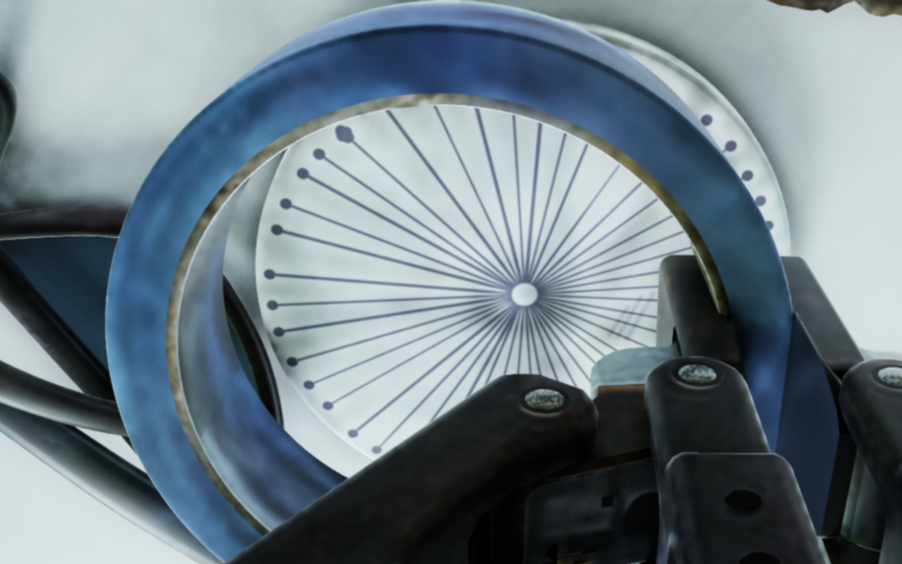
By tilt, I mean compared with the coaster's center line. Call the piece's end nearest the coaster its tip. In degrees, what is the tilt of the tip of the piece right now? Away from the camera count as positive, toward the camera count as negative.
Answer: +8°

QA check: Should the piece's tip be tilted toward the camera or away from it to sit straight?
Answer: The tip should be tilted 8° toward the camera.

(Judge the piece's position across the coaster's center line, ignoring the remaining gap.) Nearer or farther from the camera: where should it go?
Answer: farther

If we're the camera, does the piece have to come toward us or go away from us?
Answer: away from us

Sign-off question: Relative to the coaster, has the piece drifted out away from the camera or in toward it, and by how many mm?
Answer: In toward the camera, 16.0 mm

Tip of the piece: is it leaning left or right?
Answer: Right.

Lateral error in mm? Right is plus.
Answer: -11.3 mm

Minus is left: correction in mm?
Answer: 11.3 mm
